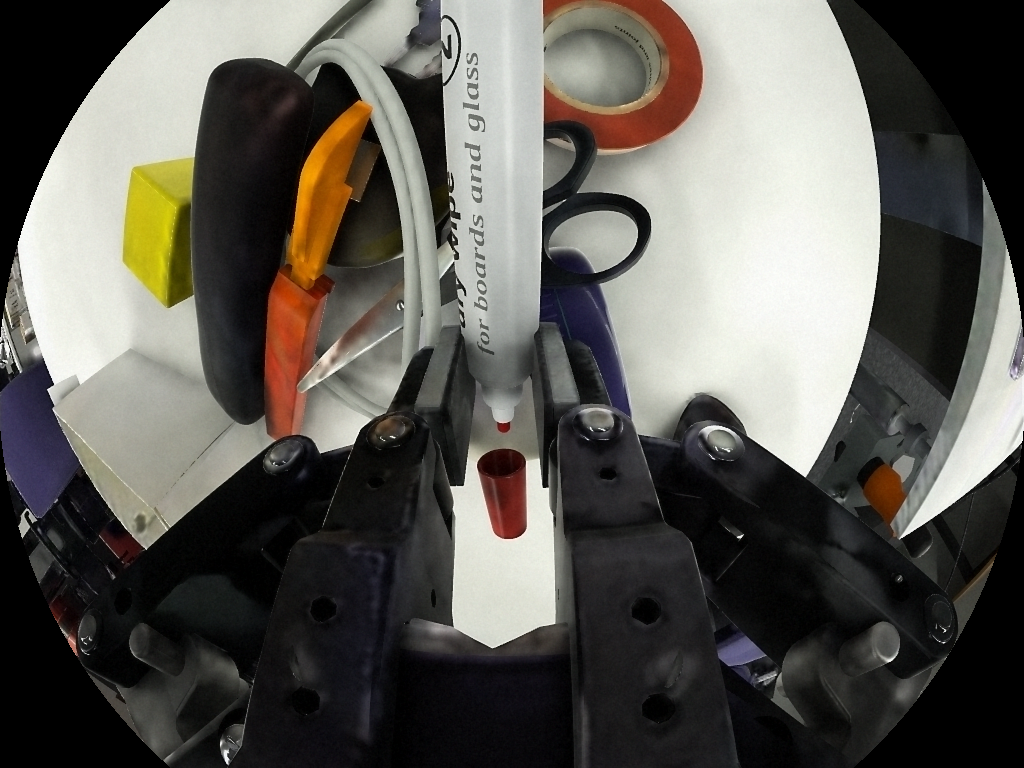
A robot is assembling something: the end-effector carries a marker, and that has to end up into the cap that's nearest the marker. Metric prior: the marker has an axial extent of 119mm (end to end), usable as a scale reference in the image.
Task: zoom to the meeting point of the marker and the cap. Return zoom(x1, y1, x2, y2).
zoom(410, 320, 600, 510)
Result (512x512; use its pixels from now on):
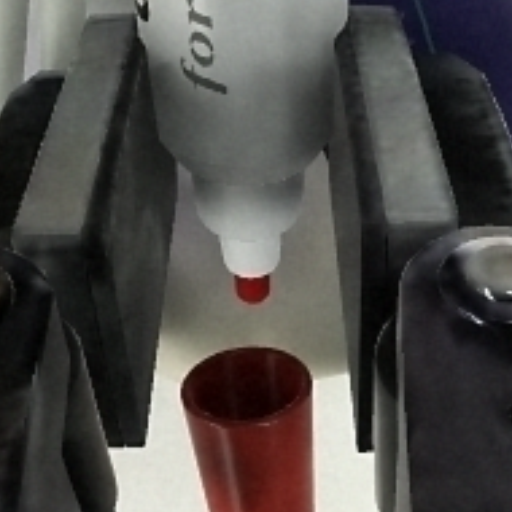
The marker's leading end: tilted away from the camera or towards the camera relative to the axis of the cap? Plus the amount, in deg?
15 degrees away
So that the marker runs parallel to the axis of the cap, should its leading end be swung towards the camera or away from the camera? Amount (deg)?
15 degrees towards
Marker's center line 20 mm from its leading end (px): (247, 161)
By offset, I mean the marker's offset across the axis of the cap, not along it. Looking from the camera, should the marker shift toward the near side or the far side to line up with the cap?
Near side
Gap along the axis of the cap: 7 mm
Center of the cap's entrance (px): (246, 383)
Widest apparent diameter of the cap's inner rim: 112 px
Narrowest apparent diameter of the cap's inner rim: 67 px
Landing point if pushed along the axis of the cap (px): (258, 344)
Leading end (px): (253, 297)
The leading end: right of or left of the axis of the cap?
Right
